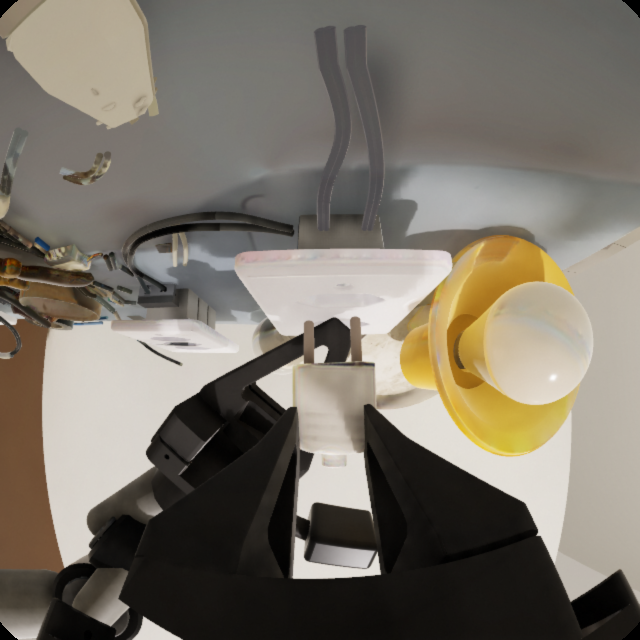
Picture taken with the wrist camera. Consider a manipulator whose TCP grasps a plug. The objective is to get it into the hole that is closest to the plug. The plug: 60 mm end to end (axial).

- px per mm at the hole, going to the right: 2.3
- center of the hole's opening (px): (341, 301)
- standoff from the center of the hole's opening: 0.0084 m
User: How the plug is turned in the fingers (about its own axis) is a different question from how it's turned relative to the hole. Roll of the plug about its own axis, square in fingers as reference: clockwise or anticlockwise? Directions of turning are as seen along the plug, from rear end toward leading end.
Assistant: anticlockwise
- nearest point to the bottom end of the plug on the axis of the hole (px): (342, 320)
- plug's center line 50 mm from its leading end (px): (333, 441)
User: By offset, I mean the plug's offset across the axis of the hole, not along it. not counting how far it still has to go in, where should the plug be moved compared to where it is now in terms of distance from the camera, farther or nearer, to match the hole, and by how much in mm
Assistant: farther, 3.3 mm
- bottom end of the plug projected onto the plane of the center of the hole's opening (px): (331, 299)
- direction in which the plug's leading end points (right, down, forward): [-0.01, -0.97, 0.24]
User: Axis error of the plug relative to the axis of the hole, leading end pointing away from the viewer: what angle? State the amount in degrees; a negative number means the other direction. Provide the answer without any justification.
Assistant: 0
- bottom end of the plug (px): (331, 318)
